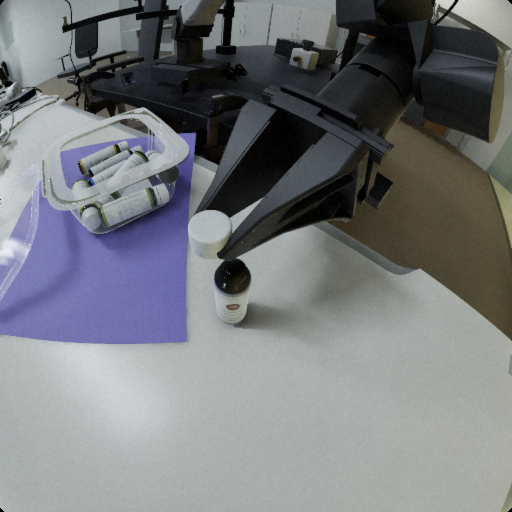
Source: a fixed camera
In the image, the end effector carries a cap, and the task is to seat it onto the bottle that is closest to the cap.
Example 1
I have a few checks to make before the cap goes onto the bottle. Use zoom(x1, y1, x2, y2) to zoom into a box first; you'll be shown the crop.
zoom(170, 220, 290, 340)
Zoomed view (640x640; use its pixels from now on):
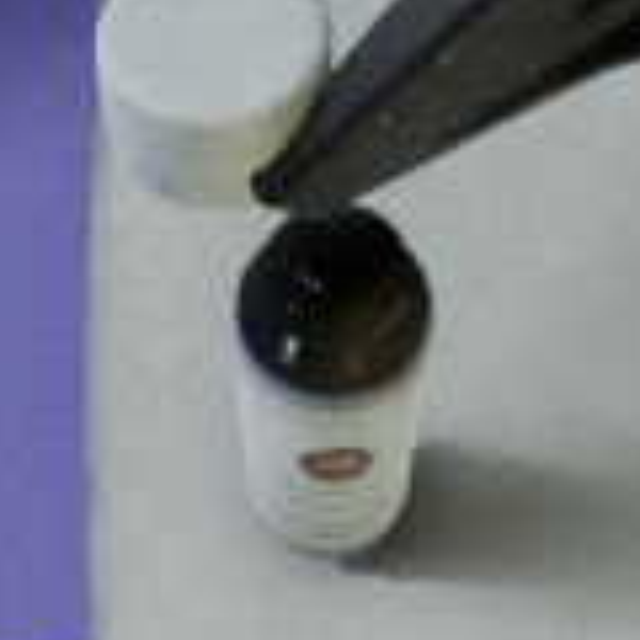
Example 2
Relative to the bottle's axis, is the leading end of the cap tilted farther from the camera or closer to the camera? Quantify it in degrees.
0 deg
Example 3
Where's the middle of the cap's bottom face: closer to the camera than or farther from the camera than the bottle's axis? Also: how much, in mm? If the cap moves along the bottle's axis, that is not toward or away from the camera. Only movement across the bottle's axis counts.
Farther, 2 mm
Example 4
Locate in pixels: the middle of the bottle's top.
(336, 261)
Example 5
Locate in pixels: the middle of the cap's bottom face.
(217, 119)
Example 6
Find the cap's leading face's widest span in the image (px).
219 px
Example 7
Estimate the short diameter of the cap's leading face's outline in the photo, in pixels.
175 px
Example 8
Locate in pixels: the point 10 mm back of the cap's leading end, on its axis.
(214, 52)
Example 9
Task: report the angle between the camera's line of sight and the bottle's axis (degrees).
31 deg
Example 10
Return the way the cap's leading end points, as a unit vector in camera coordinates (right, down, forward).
[-0.11, 0.56, 0.82]
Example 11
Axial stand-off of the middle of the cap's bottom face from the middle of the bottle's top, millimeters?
24 mm
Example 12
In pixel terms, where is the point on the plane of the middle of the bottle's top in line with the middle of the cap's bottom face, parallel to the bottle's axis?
(227, 250)
